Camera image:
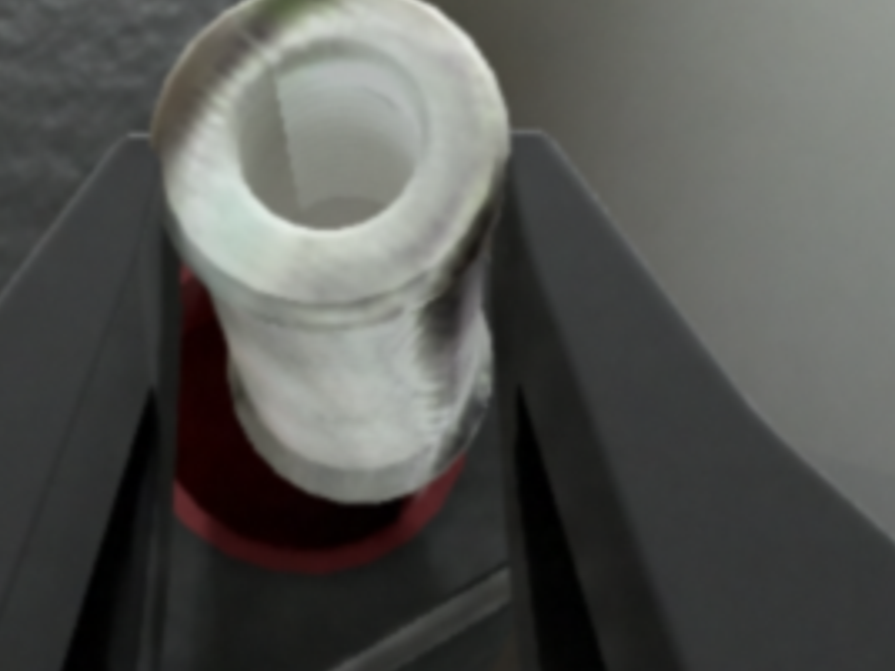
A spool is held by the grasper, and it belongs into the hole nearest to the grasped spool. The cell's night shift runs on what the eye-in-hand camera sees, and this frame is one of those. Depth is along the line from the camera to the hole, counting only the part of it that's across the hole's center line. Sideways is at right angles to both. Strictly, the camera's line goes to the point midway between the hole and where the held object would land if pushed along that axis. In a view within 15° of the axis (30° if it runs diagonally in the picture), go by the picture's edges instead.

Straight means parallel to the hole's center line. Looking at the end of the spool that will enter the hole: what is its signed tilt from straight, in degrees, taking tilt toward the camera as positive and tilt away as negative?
-12°
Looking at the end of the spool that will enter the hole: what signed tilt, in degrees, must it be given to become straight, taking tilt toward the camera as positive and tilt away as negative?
12°
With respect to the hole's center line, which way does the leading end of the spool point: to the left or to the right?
Right
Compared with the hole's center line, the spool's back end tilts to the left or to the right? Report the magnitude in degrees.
10° left
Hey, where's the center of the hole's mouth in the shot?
(300, 385)
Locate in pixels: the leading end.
(360, 367)
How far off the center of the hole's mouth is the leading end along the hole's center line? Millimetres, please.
9.2 mm
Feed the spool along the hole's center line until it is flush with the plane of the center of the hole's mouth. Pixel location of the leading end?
(339, 405)
